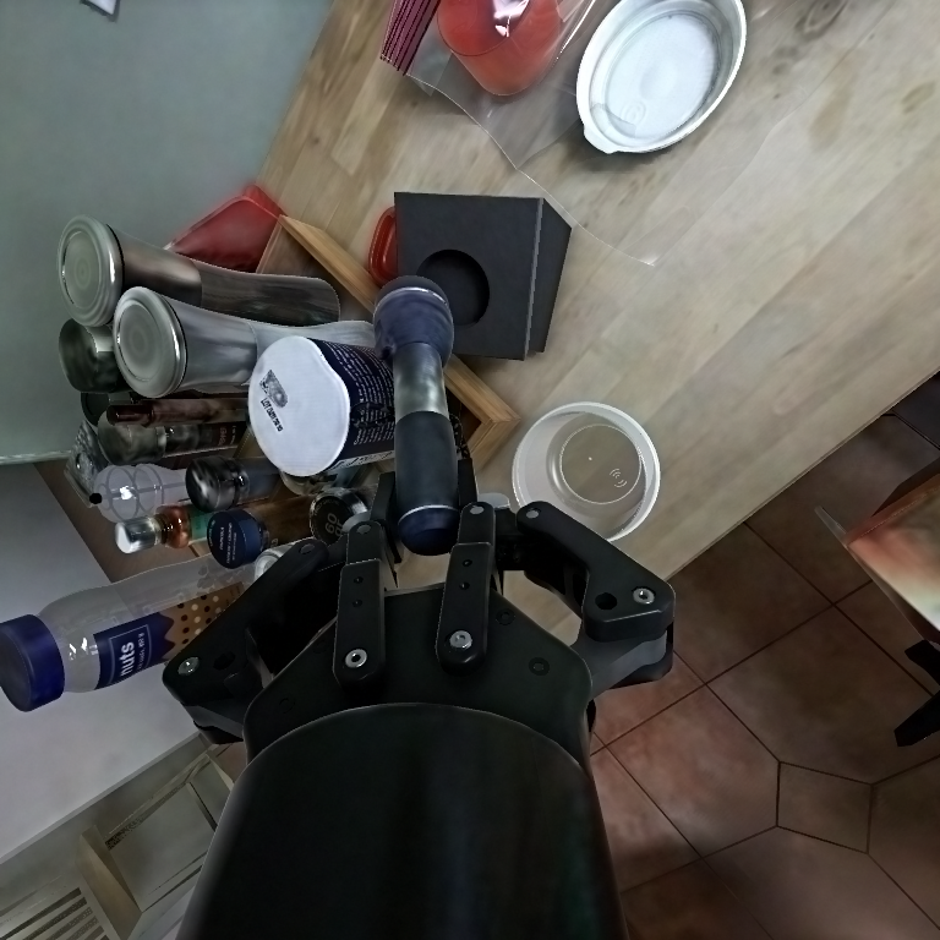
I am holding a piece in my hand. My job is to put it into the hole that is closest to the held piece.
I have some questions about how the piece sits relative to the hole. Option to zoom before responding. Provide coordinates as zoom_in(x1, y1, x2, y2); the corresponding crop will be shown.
zoom_in(50, 100, 600, 650)
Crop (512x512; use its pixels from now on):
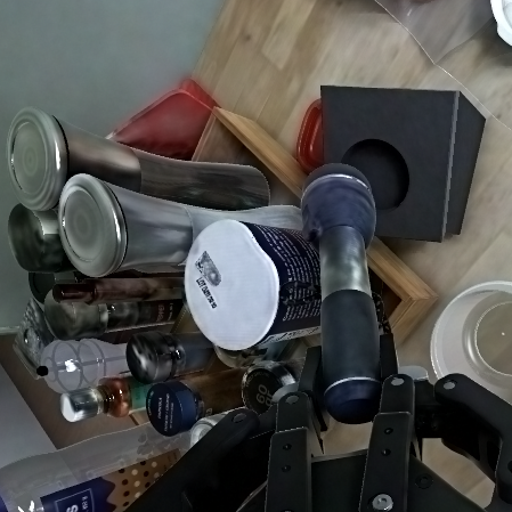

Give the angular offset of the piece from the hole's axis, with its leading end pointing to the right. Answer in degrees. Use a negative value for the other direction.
-18

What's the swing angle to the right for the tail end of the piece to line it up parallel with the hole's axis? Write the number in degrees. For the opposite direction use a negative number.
-18

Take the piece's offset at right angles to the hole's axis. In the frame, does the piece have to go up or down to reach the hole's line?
It has to go up in the frame.

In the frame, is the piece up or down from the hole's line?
It's down from the line in the frame.

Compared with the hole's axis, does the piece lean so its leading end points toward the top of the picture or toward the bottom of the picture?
up

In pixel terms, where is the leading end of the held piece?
(337, 194)

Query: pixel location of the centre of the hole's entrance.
(373, 178)

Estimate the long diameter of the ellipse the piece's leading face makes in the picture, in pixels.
70

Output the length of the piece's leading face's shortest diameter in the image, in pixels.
60

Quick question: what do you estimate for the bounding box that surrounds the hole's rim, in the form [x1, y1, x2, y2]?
[338, 138, 409, 215]

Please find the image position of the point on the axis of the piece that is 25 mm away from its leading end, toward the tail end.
(339, 220)

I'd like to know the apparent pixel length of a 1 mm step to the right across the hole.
1.4

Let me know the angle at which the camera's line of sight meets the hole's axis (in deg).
18

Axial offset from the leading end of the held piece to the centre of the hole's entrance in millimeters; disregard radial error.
Unclear from this far: roughly 32 to 66 mm. A closer look would help.

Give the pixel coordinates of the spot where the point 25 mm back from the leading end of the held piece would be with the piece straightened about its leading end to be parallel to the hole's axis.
(323, 204)

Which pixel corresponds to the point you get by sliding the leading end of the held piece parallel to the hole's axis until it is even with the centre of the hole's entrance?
(355, 182)

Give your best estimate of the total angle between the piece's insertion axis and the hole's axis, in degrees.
29
